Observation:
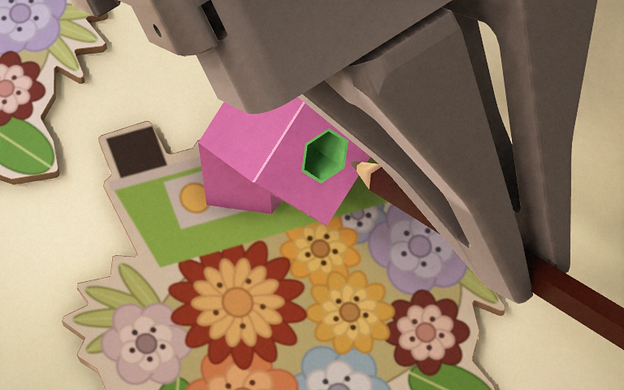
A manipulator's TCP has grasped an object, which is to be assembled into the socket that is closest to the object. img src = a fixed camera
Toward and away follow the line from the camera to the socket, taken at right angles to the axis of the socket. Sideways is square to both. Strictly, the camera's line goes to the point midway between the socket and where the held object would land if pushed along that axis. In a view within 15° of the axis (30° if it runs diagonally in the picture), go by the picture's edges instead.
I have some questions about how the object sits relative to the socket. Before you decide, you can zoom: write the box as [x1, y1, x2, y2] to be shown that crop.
[250, 70, 440, 260]
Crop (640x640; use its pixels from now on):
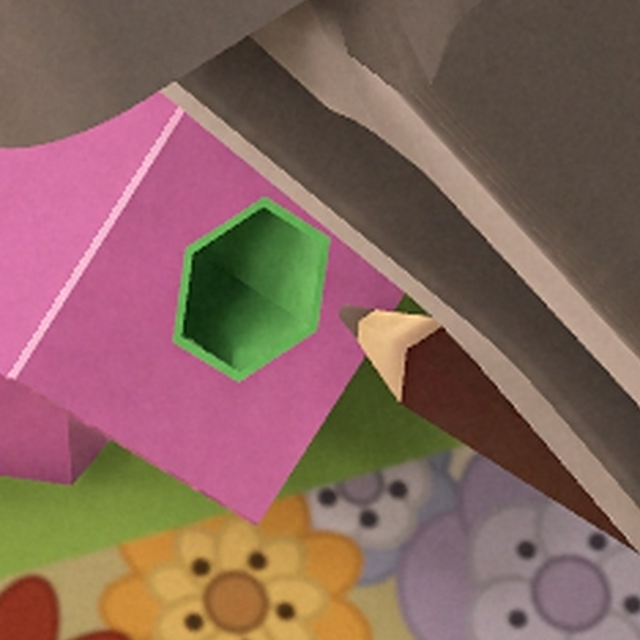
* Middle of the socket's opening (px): [251, 289]
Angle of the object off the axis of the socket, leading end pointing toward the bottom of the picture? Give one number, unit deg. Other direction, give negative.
+1
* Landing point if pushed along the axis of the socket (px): [309, 288]
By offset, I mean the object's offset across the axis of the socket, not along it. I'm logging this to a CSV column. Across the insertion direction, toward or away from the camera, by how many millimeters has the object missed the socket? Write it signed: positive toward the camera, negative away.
-4.0
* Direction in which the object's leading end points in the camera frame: [-0.46, -0.31, 0.83]
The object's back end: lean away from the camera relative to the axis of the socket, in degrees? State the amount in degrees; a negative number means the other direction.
-1
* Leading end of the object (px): [342, 310]
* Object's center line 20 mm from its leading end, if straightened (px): [489, 405]
